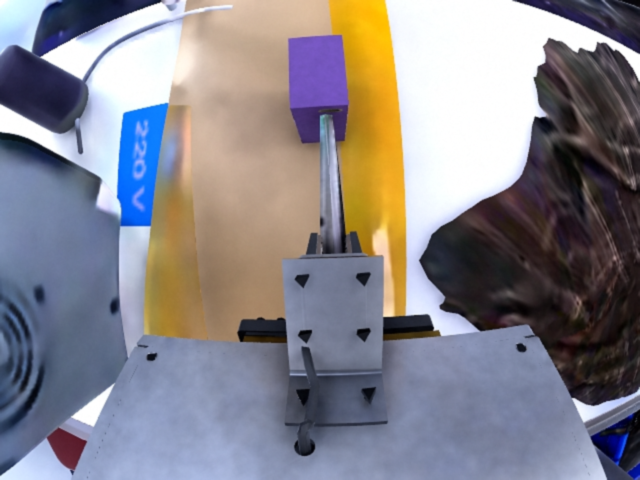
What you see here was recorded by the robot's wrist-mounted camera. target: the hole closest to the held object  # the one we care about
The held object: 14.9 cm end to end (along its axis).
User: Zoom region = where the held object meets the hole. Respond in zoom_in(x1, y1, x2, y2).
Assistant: zoom_in(280, 90, 380, 190)
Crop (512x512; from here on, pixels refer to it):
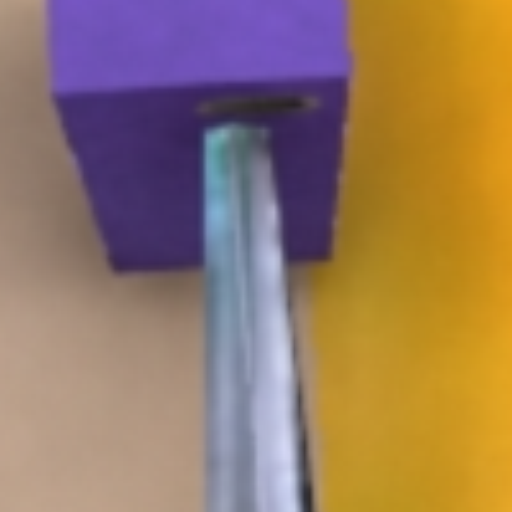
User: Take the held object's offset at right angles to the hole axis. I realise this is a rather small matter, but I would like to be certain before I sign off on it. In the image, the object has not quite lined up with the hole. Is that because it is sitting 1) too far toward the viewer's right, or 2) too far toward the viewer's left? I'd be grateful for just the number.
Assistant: 2
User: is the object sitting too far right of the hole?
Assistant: no
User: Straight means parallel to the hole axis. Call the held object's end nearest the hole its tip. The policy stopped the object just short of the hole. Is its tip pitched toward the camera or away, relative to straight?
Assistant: Its tip is pitched toward the camera.
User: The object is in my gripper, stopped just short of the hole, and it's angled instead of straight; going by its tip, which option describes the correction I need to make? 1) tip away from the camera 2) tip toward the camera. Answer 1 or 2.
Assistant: 1
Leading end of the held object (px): (236, 124)
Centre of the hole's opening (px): (257, 105)
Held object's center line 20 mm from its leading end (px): (246, 284)
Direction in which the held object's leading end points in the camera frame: [-0.05, -0.99, -0.09]
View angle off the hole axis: 67°
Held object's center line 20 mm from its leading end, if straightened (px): (246, 281)
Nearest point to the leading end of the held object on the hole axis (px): (259, 122)
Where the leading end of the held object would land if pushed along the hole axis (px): (235, 107)
